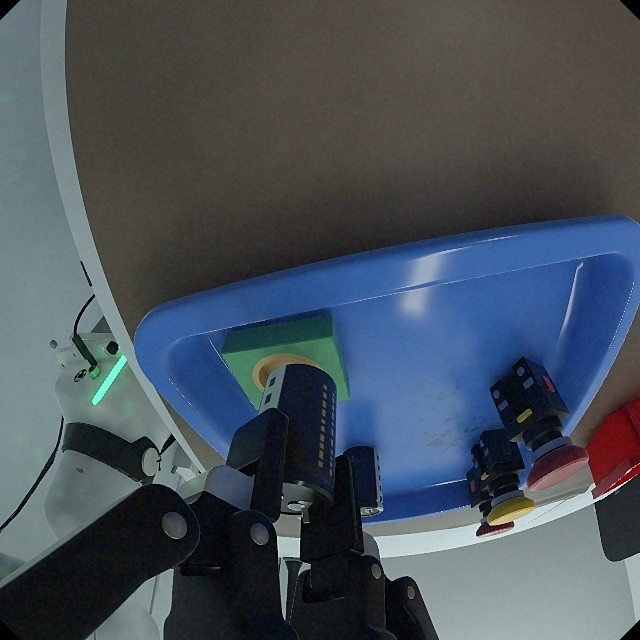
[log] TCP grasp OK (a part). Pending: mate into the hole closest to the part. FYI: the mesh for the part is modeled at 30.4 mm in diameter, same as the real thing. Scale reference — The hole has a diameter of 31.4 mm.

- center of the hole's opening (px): x=289, y=379
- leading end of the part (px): x=301, y=388
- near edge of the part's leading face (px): x=304, y=362
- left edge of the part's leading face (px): x=266, y=383
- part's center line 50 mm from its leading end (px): x=286, y=496
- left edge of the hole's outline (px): x=258, y=376
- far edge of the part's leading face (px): x=298, y=411
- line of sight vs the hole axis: 50 deg
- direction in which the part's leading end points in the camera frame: [0.06, -0.53, 0.85]
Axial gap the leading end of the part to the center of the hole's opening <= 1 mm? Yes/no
no
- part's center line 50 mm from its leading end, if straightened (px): x=292, y=502
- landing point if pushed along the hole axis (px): x=303, y=359
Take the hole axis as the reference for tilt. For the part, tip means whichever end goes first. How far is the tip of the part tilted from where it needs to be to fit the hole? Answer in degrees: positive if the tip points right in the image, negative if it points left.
+3°
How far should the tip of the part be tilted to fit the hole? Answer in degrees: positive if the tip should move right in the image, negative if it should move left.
-3°
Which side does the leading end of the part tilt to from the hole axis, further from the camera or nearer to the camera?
further
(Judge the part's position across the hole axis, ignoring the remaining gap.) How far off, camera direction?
16.4 mm too close to the camera.
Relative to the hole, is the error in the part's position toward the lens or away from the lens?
Toward the lens
